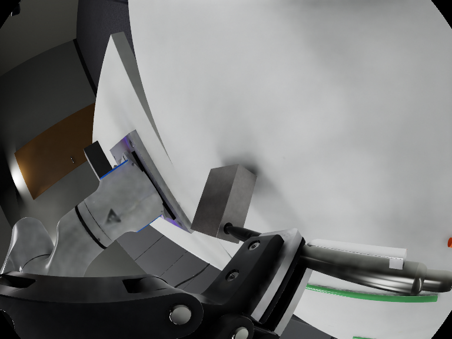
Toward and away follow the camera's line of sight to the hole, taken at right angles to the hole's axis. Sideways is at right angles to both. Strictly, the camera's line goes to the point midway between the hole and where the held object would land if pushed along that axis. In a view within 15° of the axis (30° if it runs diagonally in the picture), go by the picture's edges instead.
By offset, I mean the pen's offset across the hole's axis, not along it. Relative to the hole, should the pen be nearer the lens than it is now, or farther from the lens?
Farther
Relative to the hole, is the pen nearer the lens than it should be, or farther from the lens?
Nearer
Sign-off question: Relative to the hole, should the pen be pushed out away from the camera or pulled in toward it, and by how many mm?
Out away from the camera, 1.9 mm
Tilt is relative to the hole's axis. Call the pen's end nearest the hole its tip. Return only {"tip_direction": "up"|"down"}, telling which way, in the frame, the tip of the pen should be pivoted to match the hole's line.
{"tip_direction": "down"}
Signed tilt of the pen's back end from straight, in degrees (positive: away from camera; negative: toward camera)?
-17.0°
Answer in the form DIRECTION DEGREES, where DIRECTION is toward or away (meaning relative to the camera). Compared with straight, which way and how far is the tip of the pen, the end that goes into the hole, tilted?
away 17.0
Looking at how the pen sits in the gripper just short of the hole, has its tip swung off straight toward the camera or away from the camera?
Its tip has swung 17.0° away from the camera.
